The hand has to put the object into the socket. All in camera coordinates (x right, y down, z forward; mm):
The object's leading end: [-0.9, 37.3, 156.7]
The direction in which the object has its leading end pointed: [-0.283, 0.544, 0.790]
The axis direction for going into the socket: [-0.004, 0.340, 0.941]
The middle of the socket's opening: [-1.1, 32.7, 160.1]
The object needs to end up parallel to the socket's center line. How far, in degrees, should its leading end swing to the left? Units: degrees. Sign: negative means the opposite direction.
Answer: -16
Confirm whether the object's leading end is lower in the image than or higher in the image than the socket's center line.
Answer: lower
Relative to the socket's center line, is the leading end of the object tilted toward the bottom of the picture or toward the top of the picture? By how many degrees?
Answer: down, 14°
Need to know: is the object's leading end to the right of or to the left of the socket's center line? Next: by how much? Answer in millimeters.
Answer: right, 0.2 mm
